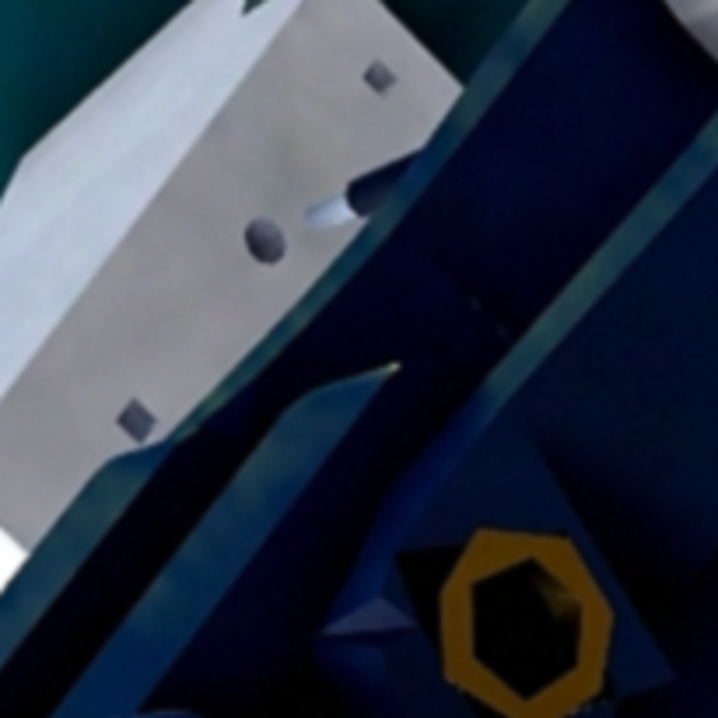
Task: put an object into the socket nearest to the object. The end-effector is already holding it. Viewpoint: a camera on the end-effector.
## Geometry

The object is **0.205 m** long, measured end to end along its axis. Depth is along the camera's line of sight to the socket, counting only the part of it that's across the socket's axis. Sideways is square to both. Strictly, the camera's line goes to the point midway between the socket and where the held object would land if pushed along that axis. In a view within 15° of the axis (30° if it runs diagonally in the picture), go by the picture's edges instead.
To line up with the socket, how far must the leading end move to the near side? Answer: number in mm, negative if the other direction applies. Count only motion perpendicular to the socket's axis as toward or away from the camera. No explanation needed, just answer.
+5

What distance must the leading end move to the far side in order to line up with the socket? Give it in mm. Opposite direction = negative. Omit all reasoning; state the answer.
-5

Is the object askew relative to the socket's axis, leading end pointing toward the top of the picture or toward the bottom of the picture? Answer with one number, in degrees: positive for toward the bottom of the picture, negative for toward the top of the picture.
-3

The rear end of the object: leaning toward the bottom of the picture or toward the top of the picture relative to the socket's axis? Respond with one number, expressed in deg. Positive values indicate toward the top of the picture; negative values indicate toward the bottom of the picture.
-3

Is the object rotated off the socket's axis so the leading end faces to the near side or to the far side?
Far side

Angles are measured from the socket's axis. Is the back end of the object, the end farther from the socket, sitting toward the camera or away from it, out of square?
Toward the camera

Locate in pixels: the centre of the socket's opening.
(265, 241)

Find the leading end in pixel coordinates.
(314, 219)

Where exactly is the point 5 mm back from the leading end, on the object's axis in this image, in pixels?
(338, 208)

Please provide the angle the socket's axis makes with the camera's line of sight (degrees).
40°

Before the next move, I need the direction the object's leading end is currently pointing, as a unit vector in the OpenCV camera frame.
[-0.43, 0.23, 0.87]

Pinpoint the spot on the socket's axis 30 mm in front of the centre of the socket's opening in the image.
(453, 132)

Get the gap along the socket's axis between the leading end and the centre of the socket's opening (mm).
2 mm

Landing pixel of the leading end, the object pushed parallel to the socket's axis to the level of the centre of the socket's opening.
(299, 227)

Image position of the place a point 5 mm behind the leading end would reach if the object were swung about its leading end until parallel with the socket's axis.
(344, 202)
